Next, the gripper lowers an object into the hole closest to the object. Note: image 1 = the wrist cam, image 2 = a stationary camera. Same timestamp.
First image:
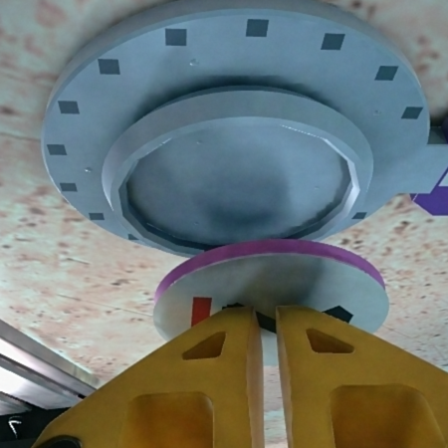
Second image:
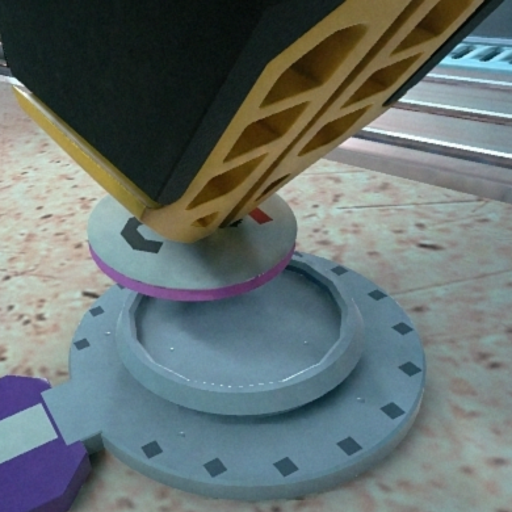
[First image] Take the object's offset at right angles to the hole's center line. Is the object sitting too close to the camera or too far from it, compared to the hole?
Too far

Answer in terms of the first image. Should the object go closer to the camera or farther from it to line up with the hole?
Closer

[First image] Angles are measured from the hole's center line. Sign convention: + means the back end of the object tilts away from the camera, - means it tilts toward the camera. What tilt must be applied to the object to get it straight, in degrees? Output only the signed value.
+6

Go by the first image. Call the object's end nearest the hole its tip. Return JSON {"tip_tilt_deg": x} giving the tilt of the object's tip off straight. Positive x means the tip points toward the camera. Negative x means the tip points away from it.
{"tip_tilt_deg": -6}

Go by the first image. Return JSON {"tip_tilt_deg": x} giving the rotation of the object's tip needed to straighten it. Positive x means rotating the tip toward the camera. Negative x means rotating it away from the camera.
{"tip_tilt_deg": 6}

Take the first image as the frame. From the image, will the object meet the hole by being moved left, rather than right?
Yes
